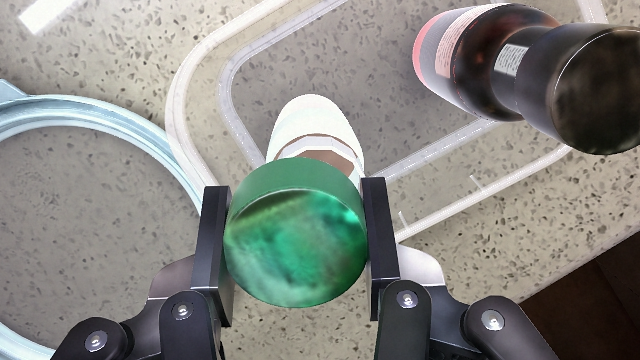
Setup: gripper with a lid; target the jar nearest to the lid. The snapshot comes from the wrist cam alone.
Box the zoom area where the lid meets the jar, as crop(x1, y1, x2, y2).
crop(230, 80, 470, 320)
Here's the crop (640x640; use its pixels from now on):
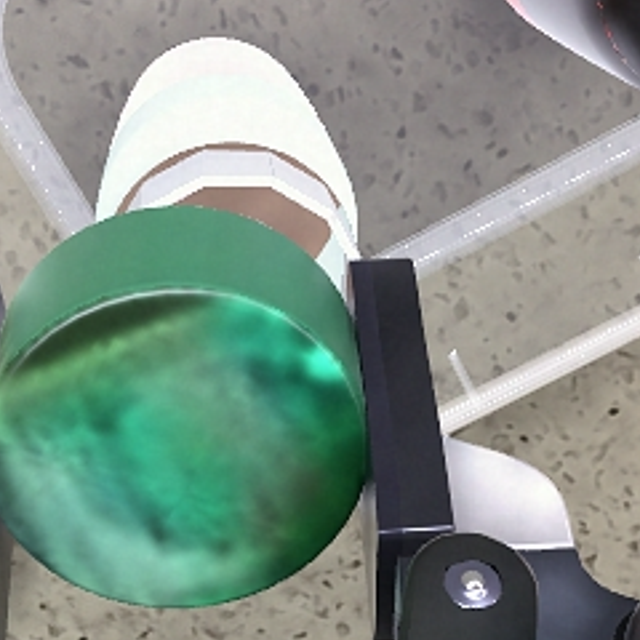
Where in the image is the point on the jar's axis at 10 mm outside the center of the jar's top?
[237, 328]
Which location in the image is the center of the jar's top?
[235, 302]
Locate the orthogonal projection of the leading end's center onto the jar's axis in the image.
[242, 386]
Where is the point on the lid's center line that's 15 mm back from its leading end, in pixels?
[176, 447]
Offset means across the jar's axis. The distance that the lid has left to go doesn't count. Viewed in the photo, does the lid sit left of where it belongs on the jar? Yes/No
Yes
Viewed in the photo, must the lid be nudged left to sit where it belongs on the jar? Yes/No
No
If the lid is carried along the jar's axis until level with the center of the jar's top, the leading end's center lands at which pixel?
[180, 286]
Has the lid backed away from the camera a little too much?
No
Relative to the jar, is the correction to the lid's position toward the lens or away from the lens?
Away from the lens
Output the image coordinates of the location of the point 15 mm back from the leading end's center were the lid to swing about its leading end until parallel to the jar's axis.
[177, 424]
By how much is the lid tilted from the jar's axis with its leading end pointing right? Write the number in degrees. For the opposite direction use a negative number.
1
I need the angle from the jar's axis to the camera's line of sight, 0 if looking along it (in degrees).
20 deg
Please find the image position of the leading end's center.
[178, 368]
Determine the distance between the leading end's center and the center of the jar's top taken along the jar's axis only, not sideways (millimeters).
28.9 mm
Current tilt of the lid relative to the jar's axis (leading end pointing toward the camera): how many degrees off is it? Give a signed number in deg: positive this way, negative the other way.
11
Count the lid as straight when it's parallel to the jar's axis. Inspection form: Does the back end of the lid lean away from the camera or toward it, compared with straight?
The back end leans 11° away from the camera.
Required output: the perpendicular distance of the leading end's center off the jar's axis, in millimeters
7.7 mm
